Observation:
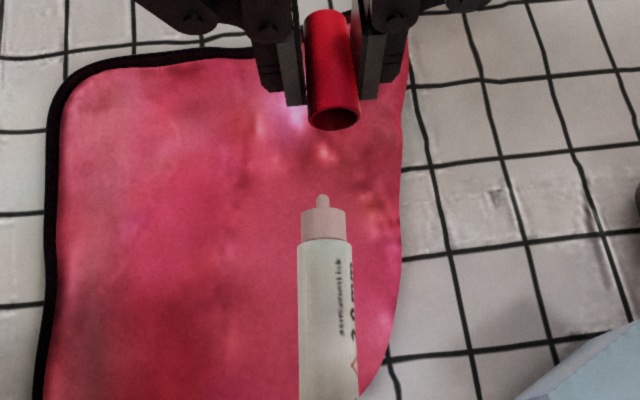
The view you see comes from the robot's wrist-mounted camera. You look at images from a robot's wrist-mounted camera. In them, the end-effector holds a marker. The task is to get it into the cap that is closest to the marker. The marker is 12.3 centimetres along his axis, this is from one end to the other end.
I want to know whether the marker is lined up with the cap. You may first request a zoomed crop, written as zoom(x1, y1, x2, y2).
zoom(150, 20, 480, 350)
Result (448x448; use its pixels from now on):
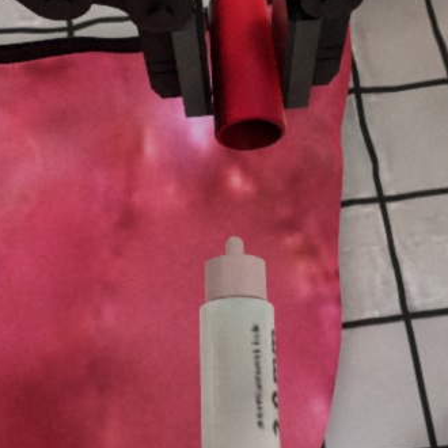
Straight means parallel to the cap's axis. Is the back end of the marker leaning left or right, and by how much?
Left, 3.2°
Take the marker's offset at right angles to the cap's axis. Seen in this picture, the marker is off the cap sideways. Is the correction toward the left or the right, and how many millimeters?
Toward the right, 5.8 mm
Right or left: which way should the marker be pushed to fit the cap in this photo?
It should be pushed to the right.
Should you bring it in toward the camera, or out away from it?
Out away from it
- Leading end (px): (234, 236)
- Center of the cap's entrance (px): (250, 135)
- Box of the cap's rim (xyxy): [220, 119, 281, 149]
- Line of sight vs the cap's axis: 61.8 deg
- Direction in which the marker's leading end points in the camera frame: [-0.03, -0.94, 0.34]
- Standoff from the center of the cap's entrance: 25.9 mm
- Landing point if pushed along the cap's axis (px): (224, 128)
